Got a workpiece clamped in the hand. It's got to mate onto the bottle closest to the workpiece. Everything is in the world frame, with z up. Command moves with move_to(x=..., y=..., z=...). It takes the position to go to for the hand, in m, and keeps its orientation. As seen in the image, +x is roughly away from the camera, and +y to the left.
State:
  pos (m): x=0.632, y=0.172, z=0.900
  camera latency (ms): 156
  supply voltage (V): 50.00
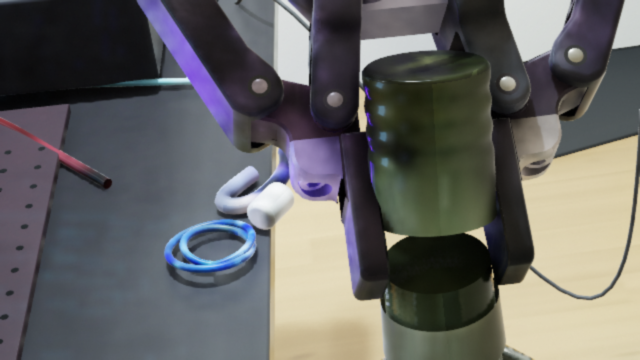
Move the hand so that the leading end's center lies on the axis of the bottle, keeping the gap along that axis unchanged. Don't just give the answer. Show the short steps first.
Now at x=0.632, y=0.172, z=0.900
Move by x=0.002, y=0.001, z=0.000
x: 0.632 + 0.002 = 0.634
y: 0.172 + 0.001 = 0.173
z: 0.900 + 0.000 = 0.900
Answer: move_to(x=0.634, y=0.173, z=0.900)
